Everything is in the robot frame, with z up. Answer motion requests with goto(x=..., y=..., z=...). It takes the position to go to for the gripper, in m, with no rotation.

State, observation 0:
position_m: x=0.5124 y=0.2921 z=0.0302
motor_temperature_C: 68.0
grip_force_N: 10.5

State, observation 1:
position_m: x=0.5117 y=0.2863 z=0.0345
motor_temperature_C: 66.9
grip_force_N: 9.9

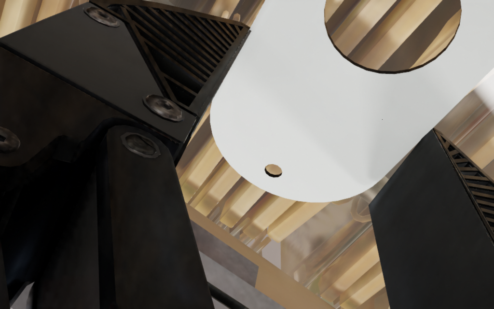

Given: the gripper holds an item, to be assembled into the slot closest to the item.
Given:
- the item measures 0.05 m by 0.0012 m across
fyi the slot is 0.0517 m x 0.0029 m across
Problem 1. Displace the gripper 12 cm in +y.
goto(x=0.5117, y=0.4063, z=0.0345)
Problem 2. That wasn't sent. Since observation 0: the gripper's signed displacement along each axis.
x=-0.0007 y=-0.0058 z=0.0043
